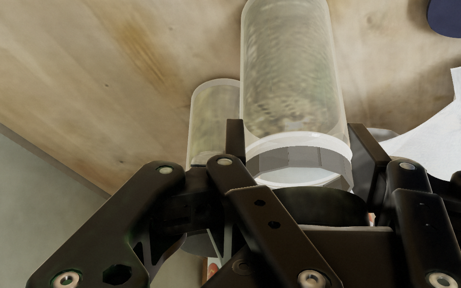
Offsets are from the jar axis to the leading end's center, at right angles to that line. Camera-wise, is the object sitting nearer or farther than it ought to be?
nearer
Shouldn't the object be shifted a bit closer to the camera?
No
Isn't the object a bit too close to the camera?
Yes
